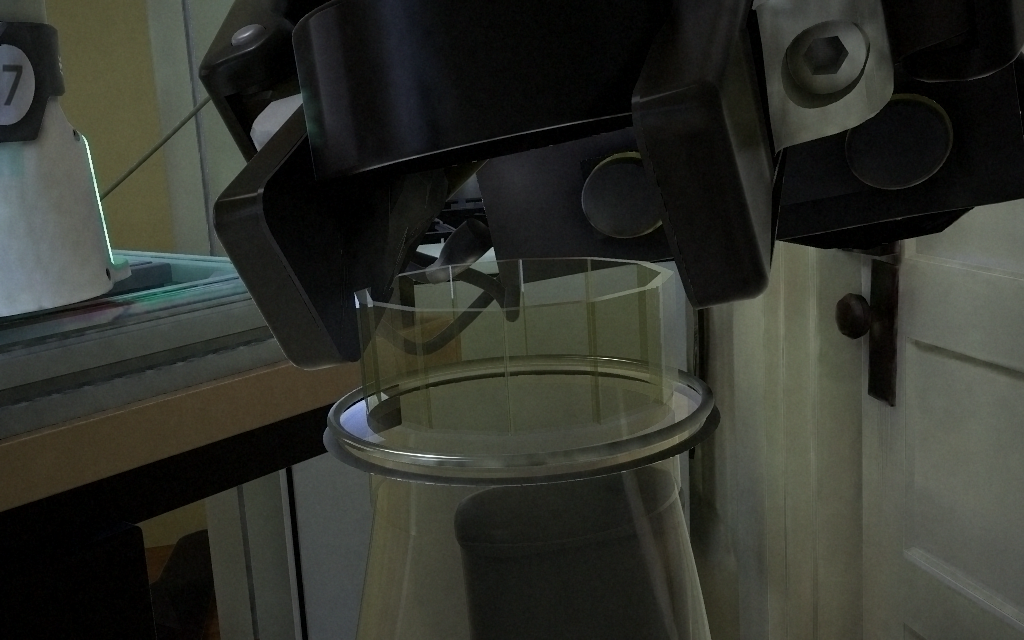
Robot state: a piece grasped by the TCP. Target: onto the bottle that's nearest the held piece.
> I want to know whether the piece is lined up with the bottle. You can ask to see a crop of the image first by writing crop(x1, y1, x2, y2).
crop(320, 0, 850, 530)
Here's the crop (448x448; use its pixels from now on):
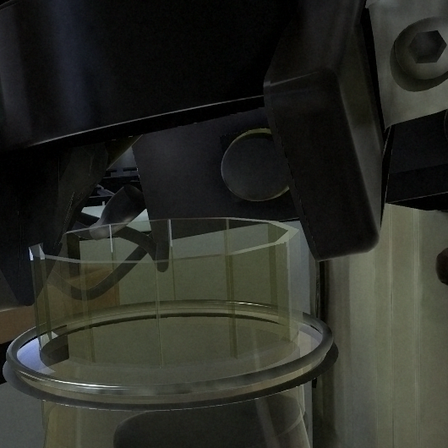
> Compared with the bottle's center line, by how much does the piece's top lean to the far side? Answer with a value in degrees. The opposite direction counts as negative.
5
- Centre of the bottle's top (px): (162, 236)
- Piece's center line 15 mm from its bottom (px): (133, 5)
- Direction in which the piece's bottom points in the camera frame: [0.21, 0.97, 0.11]
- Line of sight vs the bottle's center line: 81°
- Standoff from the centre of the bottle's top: 14.2 mm
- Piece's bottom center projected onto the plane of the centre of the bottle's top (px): (164, 236)
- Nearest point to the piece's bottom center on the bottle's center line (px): (155, 125)
